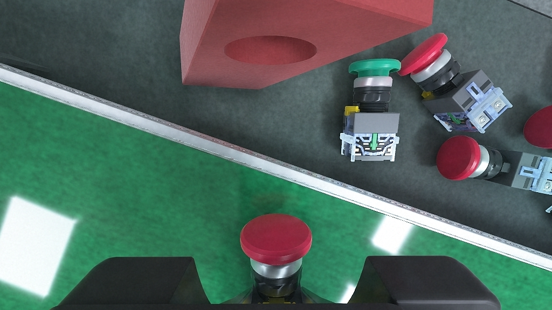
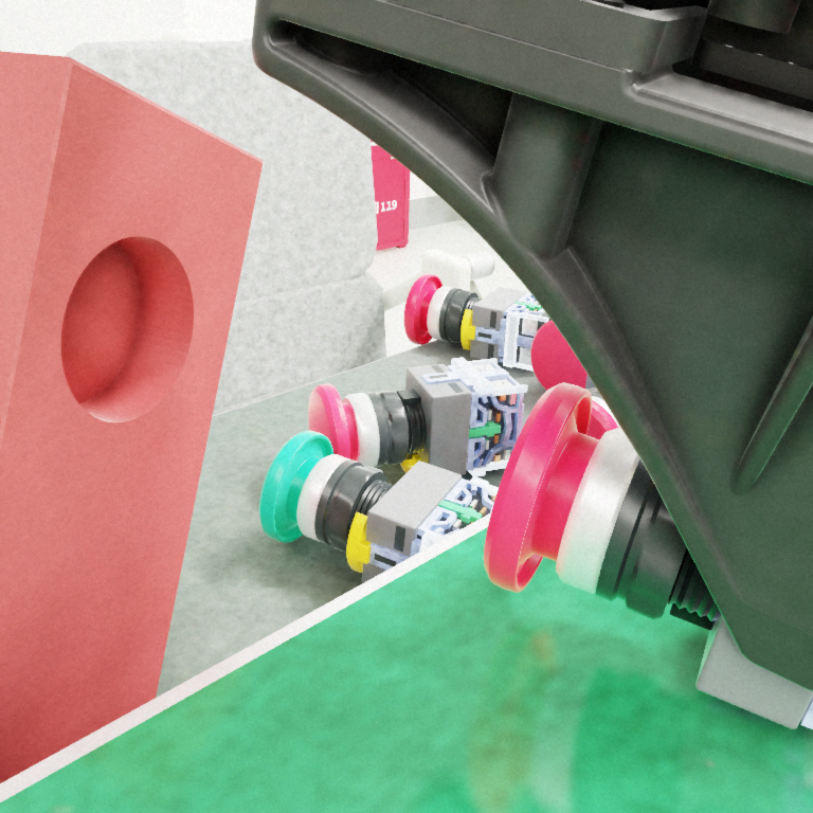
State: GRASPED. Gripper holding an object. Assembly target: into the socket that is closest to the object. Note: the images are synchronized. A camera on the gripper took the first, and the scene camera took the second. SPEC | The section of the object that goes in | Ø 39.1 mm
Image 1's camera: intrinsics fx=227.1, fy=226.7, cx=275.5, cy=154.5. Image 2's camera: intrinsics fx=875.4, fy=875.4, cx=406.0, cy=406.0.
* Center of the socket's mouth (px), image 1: (270, 53)
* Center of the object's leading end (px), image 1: (275, 227)
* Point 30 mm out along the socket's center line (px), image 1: (271, 122)
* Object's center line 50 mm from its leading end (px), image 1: (276, 301)
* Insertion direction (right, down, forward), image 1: [0.00, -0.99, -0.14]
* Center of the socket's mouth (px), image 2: (133, 331)
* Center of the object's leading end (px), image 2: (514, 477)
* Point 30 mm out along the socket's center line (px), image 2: (249, 358)
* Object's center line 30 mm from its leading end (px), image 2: (675, 536)
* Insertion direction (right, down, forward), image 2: [-0.90, -0.22, 0.38]
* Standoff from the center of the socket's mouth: 87 mm
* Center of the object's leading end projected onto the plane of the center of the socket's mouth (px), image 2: (146, 381)
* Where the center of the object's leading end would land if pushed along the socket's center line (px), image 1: (275, 61)
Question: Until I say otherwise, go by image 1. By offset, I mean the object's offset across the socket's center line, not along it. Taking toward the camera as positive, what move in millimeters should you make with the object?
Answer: 13 mm
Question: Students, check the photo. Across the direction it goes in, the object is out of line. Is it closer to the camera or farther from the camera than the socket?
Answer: Farther
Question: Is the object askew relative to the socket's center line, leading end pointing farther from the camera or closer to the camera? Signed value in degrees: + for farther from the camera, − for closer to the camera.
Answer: -7
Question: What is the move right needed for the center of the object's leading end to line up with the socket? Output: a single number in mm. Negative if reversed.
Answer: -2
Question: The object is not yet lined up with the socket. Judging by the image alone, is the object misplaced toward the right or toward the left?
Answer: Toward the right
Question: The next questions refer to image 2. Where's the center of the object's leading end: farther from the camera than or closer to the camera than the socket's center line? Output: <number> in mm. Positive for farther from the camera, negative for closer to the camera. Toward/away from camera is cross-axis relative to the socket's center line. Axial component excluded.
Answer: +8
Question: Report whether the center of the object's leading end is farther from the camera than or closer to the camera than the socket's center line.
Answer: Farther
